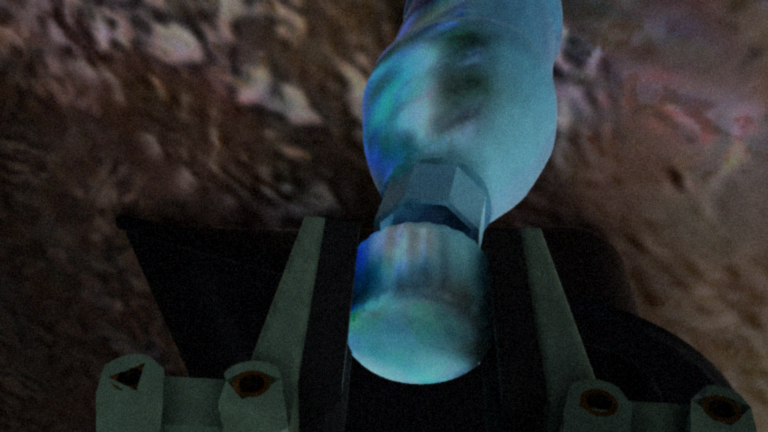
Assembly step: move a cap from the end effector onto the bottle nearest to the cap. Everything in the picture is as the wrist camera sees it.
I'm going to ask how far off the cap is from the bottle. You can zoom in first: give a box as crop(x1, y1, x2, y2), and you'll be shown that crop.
crop(310, 100, 600, 390)
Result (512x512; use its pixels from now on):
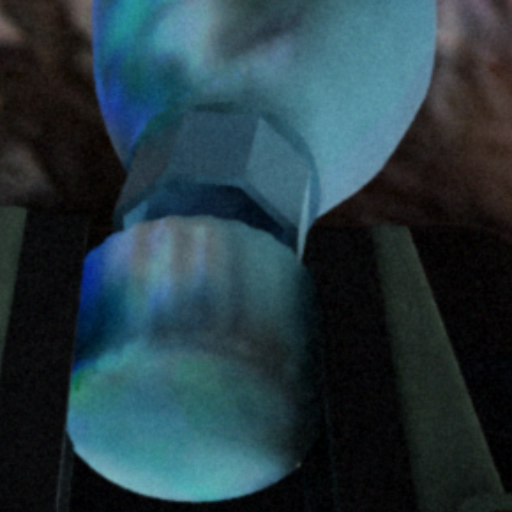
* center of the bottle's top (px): (204, 252)
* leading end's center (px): (192, 304)
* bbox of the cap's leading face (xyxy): [66, 212, 318, 386]
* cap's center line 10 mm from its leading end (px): (191, 364)
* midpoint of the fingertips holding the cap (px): (193, 294)
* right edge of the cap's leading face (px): (316, 322)
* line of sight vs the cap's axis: 47°
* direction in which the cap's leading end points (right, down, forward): [0.04, -0.68, 0.73]
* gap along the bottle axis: 13.9 mm
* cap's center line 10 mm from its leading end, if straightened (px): (179, 354)
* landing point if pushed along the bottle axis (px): (209, 241)
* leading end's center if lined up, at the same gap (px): (187, 315)

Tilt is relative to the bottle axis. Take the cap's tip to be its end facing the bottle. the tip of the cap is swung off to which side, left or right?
left

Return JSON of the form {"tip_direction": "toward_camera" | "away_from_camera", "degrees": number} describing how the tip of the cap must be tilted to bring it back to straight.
{"tip_direction": "away_from_camera", "degrees": 7}

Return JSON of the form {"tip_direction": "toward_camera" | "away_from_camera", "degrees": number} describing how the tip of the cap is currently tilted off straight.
{"tip_direction": "toward_camera", "degrees": 7}

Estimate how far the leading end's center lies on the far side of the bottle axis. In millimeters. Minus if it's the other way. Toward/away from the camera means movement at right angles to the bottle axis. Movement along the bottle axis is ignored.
-1.9

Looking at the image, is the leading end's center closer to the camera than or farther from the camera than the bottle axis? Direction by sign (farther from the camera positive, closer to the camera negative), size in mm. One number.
-1.9
